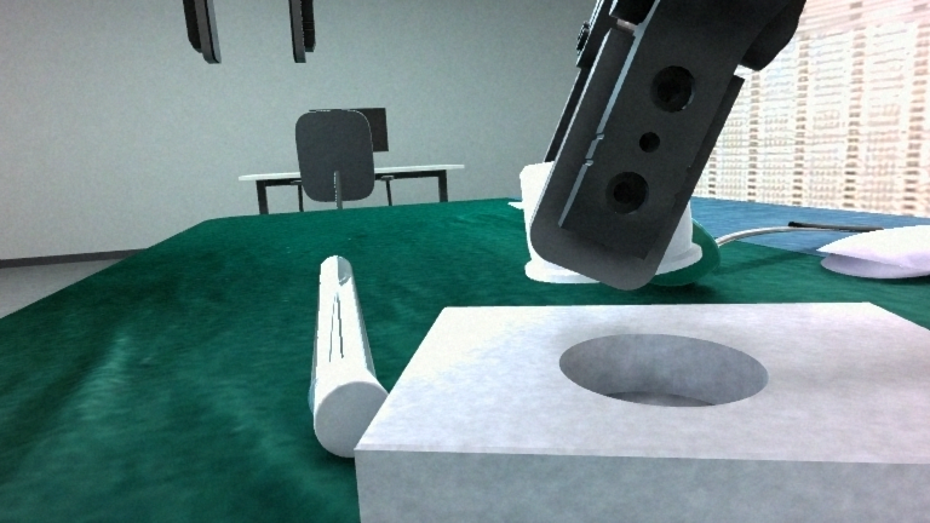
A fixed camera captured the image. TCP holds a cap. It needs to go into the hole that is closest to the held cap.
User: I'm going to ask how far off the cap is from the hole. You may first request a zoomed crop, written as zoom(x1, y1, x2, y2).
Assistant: zoom(390, 23, 890, 523)
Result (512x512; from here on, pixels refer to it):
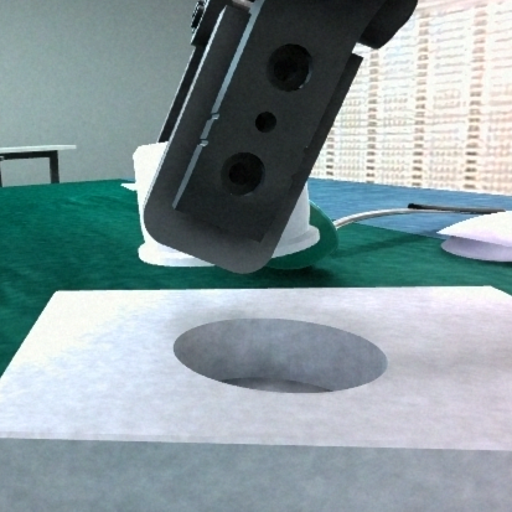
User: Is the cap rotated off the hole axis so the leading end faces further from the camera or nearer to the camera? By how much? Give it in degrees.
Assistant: 0°
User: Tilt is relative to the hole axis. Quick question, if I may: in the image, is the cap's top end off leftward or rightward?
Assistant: It is off 6° leftward.
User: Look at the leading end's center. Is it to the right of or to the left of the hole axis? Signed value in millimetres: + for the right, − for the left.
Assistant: -8.9
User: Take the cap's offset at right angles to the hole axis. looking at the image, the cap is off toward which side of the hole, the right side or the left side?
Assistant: the left side
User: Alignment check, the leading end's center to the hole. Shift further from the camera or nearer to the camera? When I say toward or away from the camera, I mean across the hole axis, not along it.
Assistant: Nearer
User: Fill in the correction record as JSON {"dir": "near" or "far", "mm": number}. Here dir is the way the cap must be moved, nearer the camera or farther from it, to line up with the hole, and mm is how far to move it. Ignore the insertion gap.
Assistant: {"dir": "near", "mm": 13.3}
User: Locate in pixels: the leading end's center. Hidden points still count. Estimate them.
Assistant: (225, 245)
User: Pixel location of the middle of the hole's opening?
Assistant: (274, 349)
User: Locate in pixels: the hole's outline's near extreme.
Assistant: (279, 392)
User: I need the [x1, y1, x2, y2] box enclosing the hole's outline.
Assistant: [173, 318, 387, 393]
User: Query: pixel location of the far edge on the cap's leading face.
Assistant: (228, 231)
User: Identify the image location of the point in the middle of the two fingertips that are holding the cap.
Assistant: (197, 203)
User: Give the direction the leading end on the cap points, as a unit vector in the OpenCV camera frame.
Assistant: [0.15, 0.98, 0.15]
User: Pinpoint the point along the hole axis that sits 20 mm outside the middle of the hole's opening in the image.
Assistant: (276, 239)
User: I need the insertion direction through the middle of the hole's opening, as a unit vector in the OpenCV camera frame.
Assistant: [0.05, 0.98, 0.18]
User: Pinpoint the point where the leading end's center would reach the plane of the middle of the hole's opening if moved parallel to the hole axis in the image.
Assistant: (225, 323)
